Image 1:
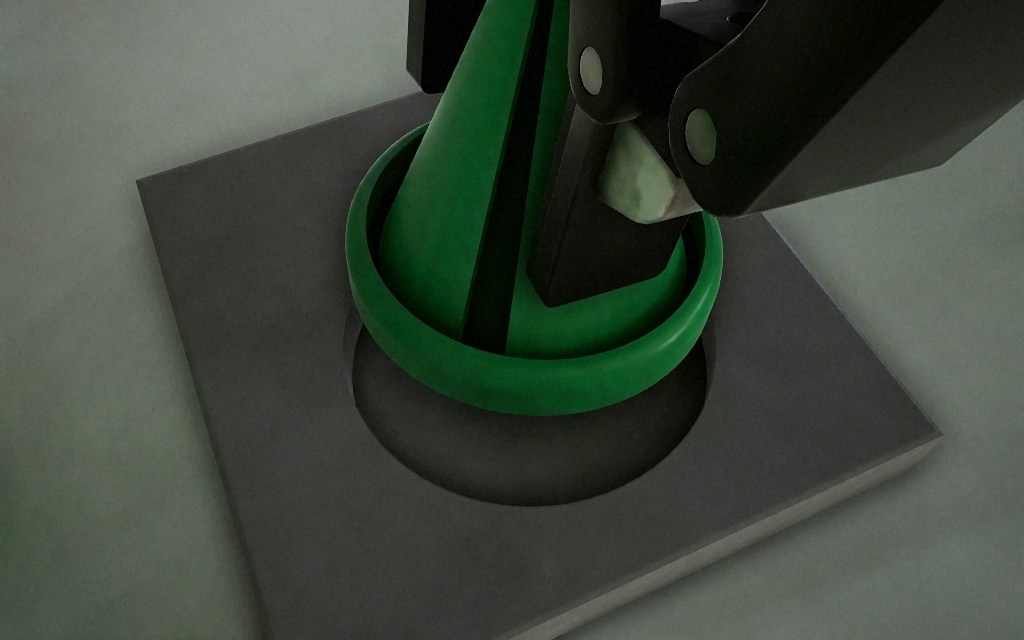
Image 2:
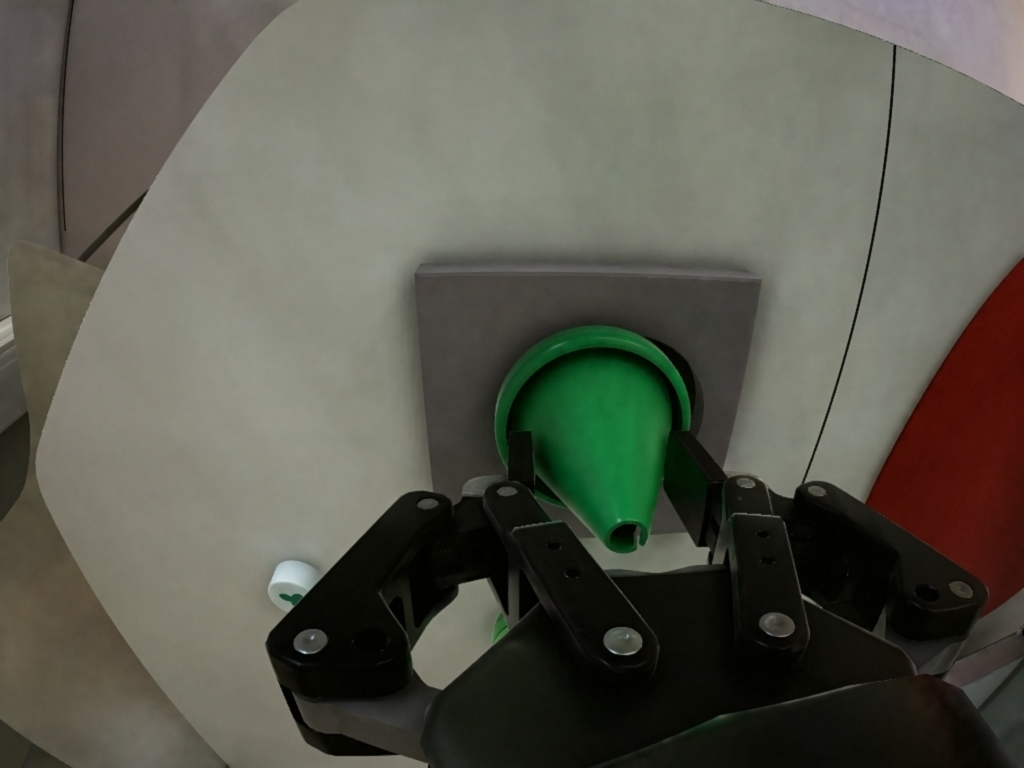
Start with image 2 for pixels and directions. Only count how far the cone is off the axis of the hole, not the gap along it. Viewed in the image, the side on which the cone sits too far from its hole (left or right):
Left
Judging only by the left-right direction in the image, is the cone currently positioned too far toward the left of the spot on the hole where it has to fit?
Yes
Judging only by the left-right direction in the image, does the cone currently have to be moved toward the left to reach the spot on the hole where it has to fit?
No
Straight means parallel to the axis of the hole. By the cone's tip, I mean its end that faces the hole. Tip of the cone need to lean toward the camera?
Yes
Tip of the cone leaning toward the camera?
No
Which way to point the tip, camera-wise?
Toward the camera.
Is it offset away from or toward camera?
Toward
